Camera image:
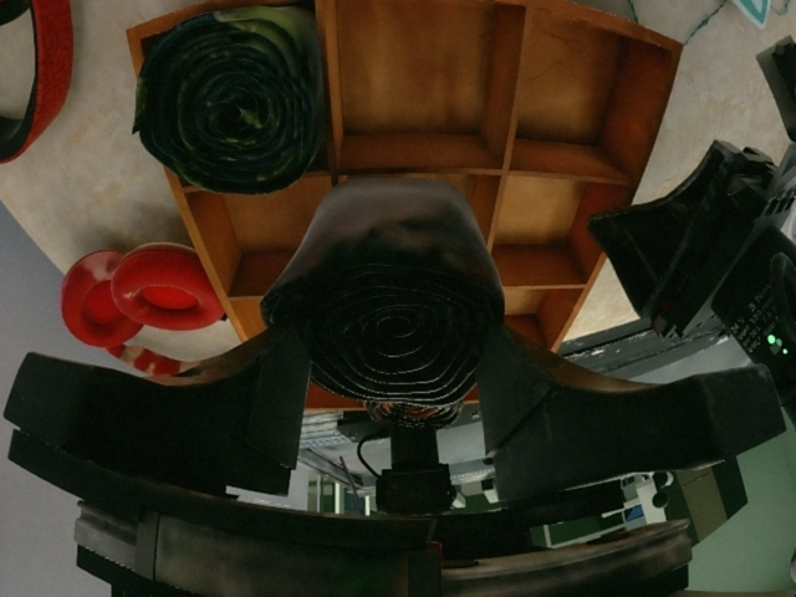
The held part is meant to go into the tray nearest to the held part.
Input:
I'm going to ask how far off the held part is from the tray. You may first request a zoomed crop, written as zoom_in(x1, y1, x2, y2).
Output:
zoom_in(190, 120, 550, 480)
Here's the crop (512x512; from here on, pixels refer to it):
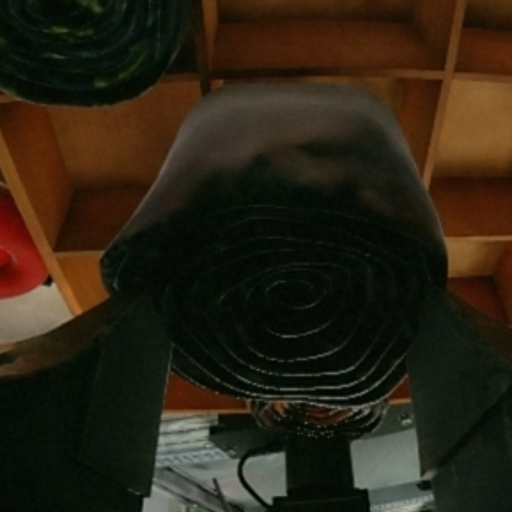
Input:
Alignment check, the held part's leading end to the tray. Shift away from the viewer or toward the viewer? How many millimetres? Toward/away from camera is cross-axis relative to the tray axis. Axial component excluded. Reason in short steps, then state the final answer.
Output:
Leading end at (289, 184), tray at (324, 169)
Gap along the axis ≈ 9.9 mm
Pushed straight in, it lands at (288, 168)
Its miss has a component of 5.6 px toward the viewer
Scale that way ≈ 2.03 px/mm
Offset = 5.6 / 2.03 = 2.8 mm
=> 2.8 mm away
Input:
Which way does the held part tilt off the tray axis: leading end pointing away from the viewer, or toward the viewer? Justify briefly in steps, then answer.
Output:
If it were straight, the held part would be seen about 40° from end-on
It's seen about 32° from end-on
Its rear end leans 40 - 32 = 8° toward the viewer, so its leading end points away from the viewer
=> Away
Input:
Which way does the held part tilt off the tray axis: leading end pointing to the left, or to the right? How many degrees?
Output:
3 degrees right
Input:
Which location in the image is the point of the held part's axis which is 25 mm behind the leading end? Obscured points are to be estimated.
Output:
(288, 224)
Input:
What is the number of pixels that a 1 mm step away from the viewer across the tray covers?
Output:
2.0
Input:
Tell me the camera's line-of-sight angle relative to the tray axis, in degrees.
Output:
38
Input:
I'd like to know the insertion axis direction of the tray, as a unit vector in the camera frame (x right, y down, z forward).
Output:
[-0.06, -0.74, 0.67]
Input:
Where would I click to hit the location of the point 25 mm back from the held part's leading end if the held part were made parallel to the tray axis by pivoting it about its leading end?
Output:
(293, 232)
